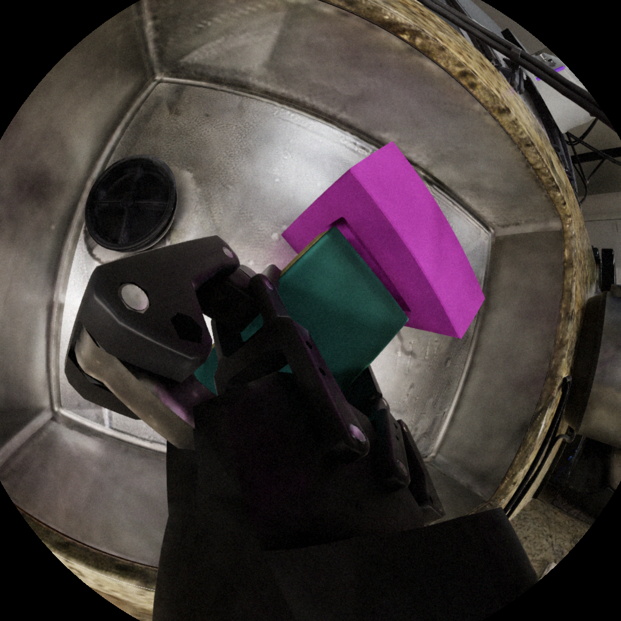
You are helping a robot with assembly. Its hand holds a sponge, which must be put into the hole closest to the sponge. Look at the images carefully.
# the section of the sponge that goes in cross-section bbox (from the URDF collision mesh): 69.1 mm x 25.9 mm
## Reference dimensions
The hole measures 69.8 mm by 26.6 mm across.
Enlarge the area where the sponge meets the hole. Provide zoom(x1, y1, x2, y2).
zoom(290, 150, 520, 380)
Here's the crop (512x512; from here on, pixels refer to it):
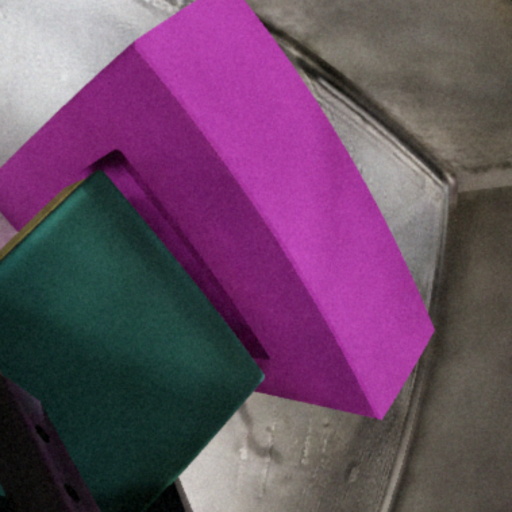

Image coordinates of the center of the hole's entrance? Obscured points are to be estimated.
(176, 264)

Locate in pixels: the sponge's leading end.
(170, 277)

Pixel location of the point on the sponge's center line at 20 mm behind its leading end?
(118, 332)

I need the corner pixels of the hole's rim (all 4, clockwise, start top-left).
(75, 172), (117, 147), (273, 361), (216, 353)

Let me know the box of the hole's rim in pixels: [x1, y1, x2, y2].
[75, 147, 273, 361]

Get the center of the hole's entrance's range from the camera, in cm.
14.7 cm

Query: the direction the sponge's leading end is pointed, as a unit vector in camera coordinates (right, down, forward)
[0.69, -0.72, 0.07]

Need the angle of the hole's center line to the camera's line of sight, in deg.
64

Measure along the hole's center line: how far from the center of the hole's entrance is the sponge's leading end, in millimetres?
6.3 mm

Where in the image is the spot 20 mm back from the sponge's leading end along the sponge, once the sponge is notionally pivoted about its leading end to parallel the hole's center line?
(119, 330)

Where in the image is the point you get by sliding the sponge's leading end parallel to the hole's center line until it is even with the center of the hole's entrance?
(185, 261)

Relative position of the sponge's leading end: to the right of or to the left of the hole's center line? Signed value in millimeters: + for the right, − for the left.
+1.2

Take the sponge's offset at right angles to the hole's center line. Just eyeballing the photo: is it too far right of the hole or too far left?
It's too far right.

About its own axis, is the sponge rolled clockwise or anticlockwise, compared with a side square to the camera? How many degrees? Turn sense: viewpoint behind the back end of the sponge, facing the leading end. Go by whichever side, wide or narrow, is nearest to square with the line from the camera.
21° clockwise

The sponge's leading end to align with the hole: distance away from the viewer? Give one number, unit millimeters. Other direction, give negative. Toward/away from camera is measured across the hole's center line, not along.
+5.1

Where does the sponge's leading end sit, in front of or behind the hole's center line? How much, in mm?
5.1 mm in front

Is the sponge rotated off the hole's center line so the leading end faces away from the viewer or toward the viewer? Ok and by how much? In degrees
6° toward

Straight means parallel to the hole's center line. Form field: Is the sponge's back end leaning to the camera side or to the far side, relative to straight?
The back end leans 6° to the far side.
